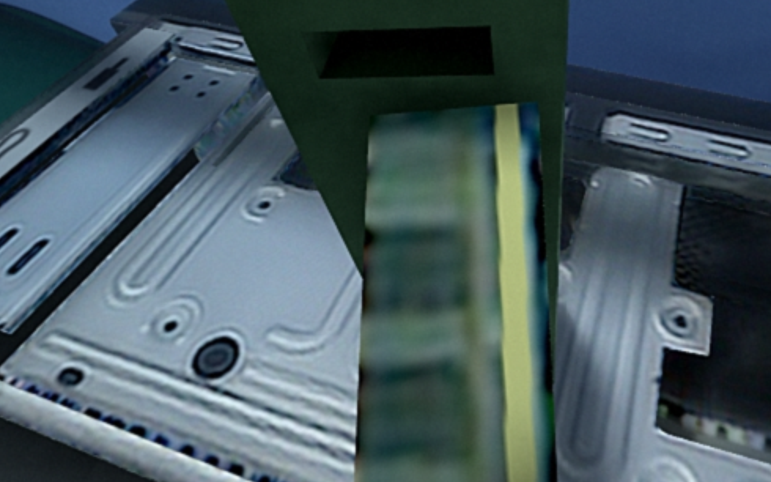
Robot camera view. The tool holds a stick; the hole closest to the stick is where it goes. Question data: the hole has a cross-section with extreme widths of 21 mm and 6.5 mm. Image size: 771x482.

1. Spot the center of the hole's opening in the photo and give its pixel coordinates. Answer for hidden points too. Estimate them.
(399, 54)
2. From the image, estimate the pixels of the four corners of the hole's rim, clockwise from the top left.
(300, 32), (490, 25), (494, 74), (319, 79)
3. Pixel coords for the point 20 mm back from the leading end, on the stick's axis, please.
(457, 315)
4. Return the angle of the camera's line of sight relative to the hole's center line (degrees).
38°
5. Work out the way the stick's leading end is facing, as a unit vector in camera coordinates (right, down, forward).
[-0.03, -0.96, 0.27]
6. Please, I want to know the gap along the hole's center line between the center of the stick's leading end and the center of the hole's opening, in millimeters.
9.0 mm
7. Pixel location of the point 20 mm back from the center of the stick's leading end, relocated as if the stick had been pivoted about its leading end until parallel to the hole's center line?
(429, 286)
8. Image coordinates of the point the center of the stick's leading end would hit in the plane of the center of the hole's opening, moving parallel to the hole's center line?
(462, 58)
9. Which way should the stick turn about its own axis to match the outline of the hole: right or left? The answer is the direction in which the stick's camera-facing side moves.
Right
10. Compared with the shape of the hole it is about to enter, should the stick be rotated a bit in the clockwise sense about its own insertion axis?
Yes
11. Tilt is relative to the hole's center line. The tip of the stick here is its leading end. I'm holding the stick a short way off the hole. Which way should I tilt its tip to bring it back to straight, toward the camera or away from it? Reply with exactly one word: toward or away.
away
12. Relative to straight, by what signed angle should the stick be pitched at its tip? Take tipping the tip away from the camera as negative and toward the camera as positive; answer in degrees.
-24°
